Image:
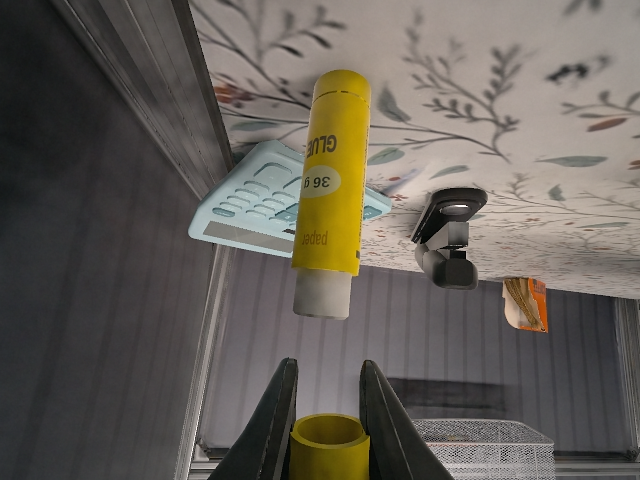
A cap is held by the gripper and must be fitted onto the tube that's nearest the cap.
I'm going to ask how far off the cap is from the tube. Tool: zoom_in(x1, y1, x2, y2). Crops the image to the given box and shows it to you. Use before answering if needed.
zoom_in(200, 190, 490, 480)
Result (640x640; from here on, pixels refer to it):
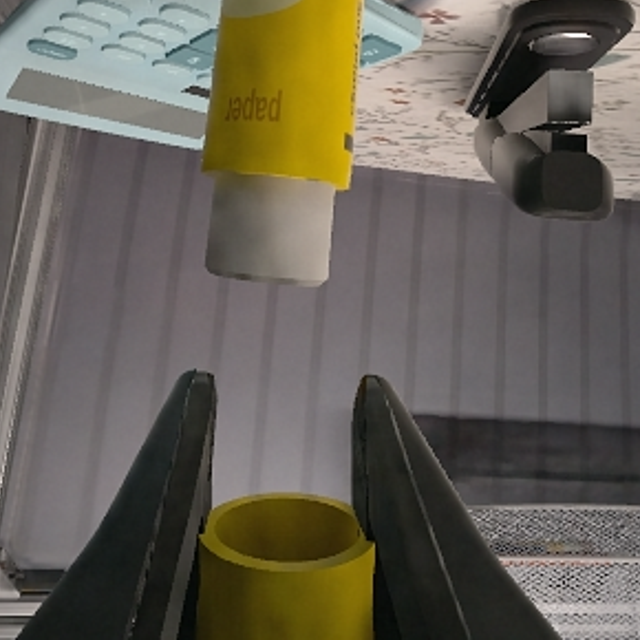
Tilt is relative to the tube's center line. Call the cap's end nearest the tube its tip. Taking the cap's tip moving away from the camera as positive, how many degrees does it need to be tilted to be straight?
-2°
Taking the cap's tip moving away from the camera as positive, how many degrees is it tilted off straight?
2°
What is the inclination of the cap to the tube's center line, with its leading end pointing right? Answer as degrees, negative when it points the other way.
-6
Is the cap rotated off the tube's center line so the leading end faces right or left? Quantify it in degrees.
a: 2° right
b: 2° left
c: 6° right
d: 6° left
d
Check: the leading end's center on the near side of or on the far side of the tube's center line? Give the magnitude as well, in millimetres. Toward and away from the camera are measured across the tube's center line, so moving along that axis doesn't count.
Unclear from this view: probably between 15.0 mm to the near side and 3.0 mm to the far side. A closer look or another angle would help.
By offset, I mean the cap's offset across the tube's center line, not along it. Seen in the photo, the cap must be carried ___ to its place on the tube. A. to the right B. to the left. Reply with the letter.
B
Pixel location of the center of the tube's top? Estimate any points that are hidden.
[265, 278]
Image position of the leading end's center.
[287, 526]
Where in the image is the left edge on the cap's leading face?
[199, 524]
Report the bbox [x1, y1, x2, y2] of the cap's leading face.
[198, 492, 377, 571]
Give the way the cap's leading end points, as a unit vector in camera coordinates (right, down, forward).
[0.00, -0.97, 0.25]
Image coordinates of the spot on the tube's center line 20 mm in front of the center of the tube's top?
[251, 414]
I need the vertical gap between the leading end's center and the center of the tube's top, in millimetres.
34.2 mm
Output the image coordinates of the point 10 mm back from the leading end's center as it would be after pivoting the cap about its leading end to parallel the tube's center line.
[280, 605]
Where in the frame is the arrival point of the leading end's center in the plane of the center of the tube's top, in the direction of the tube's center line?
[307, 283]
